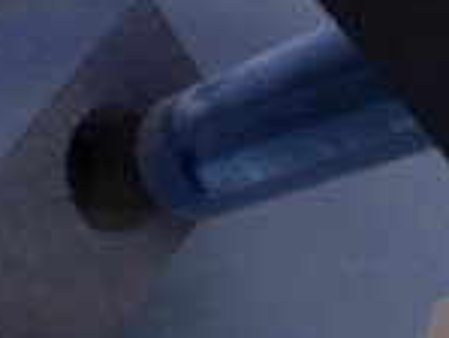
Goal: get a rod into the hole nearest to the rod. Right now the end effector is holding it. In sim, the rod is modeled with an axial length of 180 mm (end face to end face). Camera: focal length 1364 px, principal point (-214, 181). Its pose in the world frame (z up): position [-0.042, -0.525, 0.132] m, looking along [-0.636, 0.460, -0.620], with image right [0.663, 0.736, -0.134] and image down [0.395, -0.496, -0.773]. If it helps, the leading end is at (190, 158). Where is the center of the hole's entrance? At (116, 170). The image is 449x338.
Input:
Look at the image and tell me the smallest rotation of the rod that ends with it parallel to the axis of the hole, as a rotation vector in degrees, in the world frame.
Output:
[-2, 14, 4]
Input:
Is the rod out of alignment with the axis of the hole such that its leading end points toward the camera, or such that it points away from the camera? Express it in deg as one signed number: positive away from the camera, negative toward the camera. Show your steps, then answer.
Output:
Leading end at (190, 158)
20 mm back along its center line: (313, 111)
If it were straight, that would be at (346, 146)
The difference has a component of 24.7 px toward the camera
At about 6.79 px/mm, that's 24.7 / 6.79 = 3.6 mm
Its tail end leans asin(3.6 / 20) = 10° that way, so its leading end points away from the camera
Answer: 10
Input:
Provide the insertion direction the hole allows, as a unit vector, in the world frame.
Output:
[-0.86, 0.00, -0.50]
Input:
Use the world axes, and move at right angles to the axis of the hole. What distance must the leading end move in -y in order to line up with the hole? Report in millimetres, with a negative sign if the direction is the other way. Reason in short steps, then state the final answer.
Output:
Move down in the image ≈ 0.6 mm, along [0.45, -0.44, -0.78]
Move away from the camera ≈ -7.0 mm, along [0.22, 0.90, -0.38]
y: 0.6 × -0.44 + -7.0 × 0.9 = -6.6 mm
Answer: 6.6
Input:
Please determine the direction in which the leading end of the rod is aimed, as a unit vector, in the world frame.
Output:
[-0.71, 0.08, -0.70]
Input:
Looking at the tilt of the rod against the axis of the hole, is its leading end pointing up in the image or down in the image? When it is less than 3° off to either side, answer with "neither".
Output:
down
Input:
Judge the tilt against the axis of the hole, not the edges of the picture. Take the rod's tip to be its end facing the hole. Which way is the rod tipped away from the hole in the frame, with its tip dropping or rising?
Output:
dropping
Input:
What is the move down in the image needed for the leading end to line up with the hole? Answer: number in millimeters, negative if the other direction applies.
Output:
0.6
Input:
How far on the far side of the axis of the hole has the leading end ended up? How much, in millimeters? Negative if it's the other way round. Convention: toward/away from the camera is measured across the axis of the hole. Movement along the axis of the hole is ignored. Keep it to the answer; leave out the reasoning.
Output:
7.0
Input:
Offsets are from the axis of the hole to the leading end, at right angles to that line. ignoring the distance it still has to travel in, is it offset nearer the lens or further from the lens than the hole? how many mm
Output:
further from the lens, 7.0 mm
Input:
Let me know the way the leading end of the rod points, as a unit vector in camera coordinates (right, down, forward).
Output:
[-0.32, 0.21, 0.92]
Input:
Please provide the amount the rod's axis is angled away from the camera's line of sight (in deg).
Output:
38°
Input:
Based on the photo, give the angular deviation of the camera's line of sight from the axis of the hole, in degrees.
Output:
44°
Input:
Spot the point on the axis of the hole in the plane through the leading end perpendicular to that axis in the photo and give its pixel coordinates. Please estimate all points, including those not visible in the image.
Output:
(144, 167)
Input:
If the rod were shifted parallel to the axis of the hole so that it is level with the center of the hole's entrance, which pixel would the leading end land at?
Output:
(161, 161)
